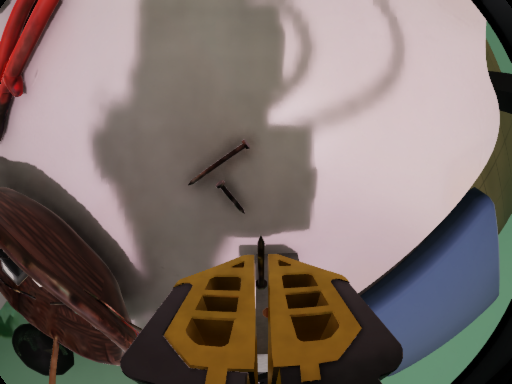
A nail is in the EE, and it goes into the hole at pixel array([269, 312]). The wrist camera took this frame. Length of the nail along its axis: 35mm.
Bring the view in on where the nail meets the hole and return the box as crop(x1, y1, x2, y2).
crop(200, 220, 320, 340)
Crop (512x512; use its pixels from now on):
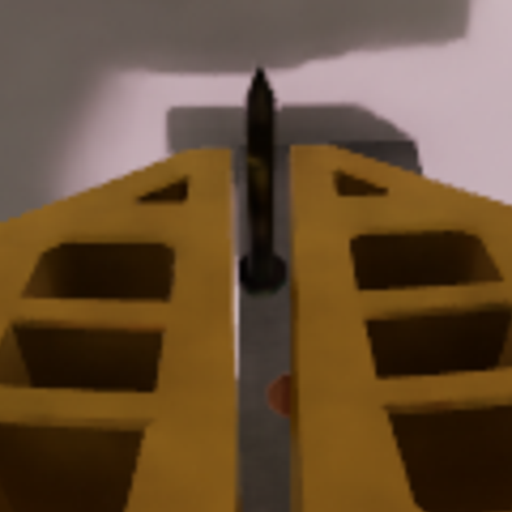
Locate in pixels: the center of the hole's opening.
(294, 395)
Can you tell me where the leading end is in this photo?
(261, 276)
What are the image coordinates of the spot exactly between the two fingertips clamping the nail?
(261, 174)
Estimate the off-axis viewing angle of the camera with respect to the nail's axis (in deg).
32.5
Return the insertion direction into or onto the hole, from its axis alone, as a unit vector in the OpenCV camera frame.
[0.02, 0.90, 0.44]
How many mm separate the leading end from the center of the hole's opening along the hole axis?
20.9 mm
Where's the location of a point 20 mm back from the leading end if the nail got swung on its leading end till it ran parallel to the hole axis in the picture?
(259, 153)
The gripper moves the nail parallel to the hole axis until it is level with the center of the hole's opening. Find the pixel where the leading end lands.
(262, 373)
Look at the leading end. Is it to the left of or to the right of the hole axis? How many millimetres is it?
4.2 mm left
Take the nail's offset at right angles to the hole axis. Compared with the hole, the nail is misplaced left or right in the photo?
Left
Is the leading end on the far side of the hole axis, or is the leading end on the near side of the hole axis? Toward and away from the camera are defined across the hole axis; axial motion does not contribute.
Far side
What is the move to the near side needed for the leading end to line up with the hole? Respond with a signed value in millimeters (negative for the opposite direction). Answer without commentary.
3.4
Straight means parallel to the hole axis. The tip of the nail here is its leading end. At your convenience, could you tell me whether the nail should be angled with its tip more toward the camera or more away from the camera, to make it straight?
Toward
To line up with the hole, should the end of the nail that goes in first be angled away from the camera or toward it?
toward
